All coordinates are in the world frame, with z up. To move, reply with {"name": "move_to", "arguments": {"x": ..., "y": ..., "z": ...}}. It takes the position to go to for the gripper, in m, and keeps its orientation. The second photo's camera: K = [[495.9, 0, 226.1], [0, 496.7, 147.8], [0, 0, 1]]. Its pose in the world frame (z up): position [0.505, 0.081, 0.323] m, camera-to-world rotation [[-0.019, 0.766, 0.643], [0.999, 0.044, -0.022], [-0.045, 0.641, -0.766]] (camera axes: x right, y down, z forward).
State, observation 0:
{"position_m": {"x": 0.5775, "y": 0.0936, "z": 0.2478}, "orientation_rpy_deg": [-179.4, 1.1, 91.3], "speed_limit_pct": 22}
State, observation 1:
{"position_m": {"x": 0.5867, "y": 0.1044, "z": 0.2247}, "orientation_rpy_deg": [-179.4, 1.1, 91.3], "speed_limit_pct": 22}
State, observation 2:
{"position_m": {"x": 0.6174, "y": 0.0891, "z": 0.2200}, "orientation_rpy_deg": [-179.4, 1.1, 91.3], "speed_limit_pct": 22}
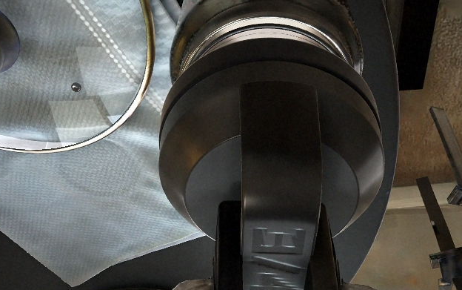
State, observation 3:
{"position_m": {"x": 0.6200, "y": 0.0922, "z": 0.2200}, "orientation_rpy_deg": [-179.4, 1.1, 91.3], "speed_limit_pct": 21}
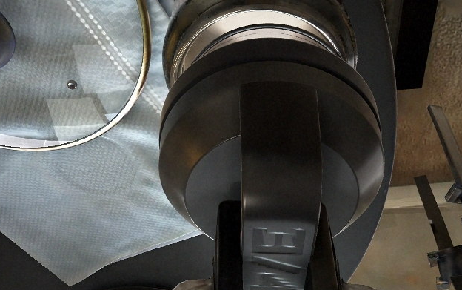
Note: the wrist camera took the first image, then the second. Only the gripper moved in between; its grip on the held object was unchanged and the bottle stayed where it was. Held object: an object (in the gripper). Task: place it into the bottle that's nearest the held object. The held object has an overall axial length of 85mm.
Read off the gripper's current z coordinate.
0.2200
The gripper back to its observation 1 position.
{"name": "move_to", "arguments": {"x": 0.5867, "y": 0.1044, "z": 0.2247}}
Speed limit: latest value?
21%
